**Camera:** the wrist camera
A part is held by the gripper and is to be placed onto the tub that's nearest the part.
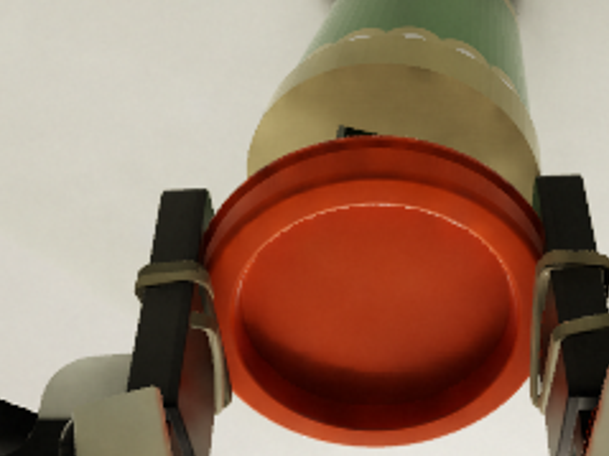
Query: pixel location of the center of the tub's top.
[392, 191]
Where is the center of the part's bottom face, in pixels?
[375, 293]
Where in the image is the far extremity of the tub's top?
[369, 297]
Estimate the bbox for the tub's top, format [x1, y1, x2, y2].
[247, 63, 541, 300]
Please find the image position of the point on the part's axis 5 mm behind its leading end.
[375, 315]
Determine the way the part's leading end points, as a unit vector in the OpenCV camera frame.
[0.04, -0.55, 0.83]
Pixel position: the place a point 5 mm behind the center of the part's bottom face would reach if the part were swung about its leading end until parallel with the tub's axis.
[370, 317]
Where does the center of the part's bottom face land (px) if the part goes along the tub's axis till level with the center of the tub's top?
[393, 207]
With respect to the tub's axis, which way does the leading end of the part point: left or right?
Left
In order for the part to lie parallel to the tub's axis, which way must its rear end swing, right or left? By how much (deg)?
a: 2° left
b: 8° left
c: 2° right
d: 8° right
b
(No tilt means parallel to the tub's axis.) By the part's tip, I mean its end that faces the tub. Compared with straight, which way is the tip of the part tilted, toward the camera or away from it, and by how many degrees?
Away from the camera, 7°
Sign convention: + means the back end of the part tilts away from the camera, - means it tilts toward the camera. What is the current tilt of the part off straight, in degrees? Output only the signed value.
-7
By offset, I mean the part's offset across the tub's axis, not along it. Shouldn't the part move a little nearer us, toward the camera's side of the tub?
Yes
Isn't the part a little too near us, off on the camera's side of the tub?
No
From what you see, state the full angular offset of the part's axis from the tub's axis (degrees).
11
